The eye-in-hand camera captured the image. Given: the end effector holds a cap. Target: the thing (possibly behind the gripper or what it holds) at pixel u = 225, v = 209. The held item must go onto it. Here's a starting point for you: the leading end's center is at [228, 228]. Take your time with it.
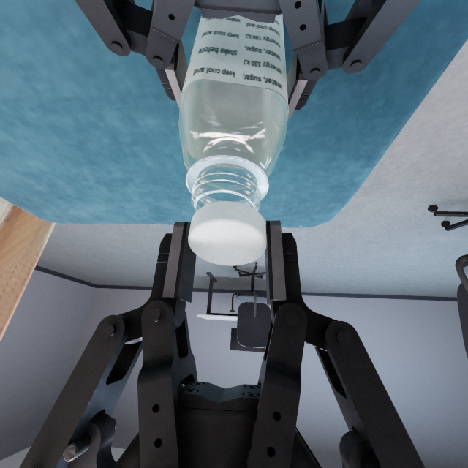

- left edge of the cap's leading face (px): [191, 225]
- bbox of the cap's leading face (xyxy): [191, 200, 266, 249]
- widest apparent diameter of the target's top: 63 px
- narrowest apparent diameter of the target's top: 33 px
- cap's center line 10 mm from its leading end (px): [227, 244]
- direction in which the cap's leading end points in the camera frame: [0.05, -0.79, 0.62]
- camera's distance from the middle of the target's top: 11.4 cm
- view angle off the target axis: 59°
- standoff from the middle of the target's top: 0.78 cm
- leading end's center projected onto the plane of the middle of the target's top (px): [229, 215]
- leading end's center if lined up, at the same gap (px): [224, 222]

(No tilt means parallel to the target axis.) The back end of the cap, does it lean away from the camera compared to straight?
No

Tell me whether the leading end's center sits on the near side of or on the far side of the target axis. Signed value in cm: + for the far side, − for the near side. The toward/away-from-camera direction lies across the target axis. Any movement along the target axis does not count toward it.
0.58

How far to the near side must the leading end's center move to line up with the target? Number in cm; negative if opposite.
0.58
